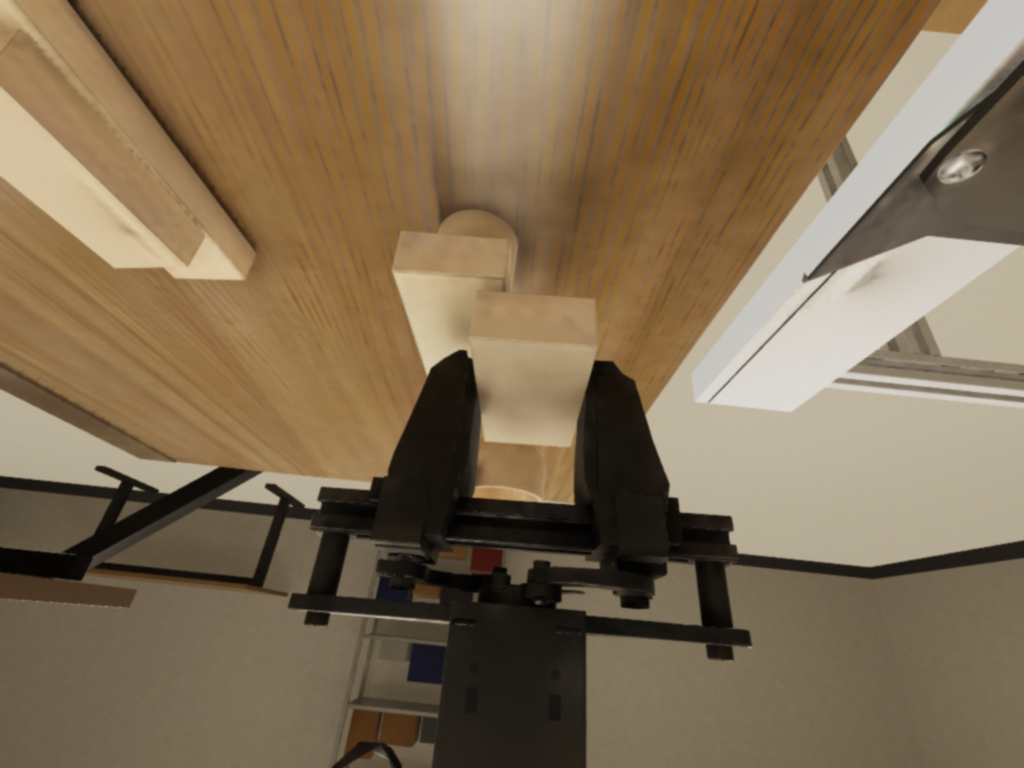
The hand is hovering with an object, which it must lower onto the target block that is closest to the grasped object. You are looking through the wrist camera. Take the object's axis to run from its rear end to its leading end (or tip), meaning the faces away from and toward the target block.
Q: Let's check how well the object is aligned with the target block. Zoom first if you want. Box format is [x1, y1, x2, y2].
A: [360, 120, 830, 590]
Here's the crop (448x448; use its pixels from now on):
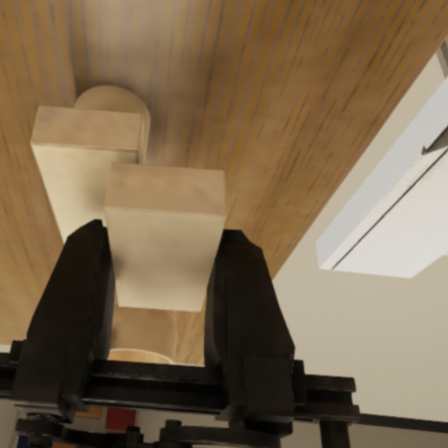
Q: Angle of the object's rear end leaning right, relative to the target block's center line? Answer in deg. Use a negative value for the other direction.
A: +1
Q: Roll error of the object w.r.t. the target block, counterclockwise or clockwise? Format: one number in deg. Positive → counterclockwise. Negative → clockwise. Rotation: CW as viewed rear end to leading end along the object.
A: -1
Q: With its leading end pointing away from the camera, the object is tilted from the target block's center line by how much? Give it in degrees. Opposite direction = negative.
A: +1
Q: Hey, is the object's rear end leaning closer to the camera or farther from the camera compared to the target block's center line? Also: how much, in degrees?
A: 1° closer
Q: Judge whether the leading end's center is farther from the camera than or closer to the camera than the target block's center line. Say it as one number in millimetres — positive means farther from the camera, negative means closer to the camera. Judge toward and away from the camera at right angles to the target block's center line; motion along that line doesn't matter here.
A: -4.1
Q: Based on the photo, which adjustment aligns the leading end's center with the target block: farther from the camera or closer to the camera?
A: Farther
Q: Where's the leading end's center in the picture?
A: [164, 230]
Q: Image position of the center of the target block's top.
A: [96, 211]
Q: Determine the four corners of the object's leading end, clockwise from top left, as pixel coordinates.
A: [110, 161], [226, 167], [200, 277], [122, 272]
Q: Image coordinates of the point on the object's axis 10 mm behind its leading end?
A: [162, 257]
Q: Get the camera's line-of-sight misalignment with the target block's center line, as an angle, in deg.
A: 57
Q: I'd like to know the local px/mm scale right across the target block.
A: 3.1
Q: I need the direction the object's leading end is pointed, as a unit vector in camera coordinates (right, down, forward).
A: [0.08, -0.86, 0.50]
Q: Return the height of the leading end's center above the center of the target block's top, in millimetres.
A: 6.6
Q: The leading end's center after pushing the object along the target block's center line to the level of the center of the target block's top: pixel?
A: [165, 213]
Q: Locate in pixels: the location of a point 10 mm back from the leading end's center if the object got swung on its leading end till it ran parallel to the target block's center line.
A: [161, 258]
